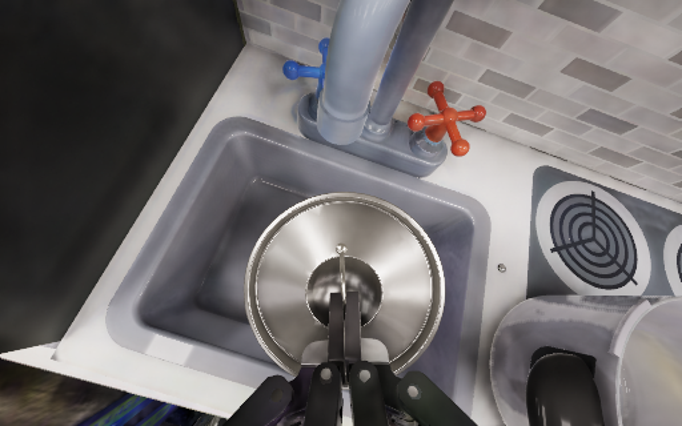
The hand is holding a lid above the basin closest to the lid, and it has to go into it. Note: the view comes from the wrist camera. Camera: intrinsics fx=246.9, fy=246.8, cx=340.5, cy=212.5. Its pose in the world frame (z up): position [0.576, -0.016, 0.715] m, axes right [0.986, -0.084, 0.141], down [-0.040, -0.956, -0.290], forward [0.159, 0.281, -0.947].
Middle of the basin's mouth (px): (329, 258)
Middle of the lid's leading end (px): (344, 288)
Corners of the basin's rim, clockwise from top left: (232, 127), (477, 213), (450, 421), (125, 319)
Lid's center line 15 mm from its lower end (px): (344, 297)
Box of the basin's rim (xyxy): [125, 127, 477, 421]
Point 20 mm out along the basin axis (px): (332, 254)
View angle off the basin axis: 9 degrees
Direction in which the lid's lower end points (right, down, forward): [0.01, -0.05, 1.00]
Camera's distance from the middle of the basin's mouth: 19.4 cm

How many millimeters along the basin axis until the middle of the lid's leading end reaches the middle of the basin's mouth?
Unclear from nearly end-on: roughly 22 to 42 mm. A look from the side would settle it.
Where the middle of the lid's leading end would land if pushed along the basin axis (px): (337, 288)
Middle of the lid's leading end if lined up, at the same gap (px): (333, 252)

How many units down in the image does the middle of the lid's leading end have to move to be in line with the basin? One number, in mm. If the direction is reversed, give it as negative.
-22.0

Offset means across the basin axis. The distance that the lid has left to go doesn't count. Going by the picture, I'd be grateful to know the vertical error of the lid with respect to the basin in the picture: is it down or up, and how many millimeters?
Down, 22.0 mm

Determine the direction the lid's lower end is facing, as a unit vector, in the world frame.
[0.17, 0.33, -0.93]

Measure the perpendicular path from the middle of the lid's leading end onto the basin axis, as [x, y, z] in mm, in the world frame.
[-4.8, 22.5, 0.0]

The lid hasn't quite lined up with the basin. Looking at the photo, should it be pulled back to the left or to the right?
It should be pulled back to the left.

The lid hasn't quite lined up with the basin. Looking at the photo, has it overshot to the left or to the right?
It has overshot to the right.

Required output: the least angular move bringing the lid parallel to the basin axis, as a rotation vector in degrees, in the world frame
[-19, 10, 0]

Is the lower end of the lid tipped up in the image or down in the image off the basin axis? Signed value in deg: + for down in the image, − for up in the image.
-20

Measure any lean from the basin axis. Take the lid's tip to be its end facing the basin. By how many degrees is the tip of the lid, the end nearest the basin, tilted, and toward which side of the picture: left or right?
8° to the right
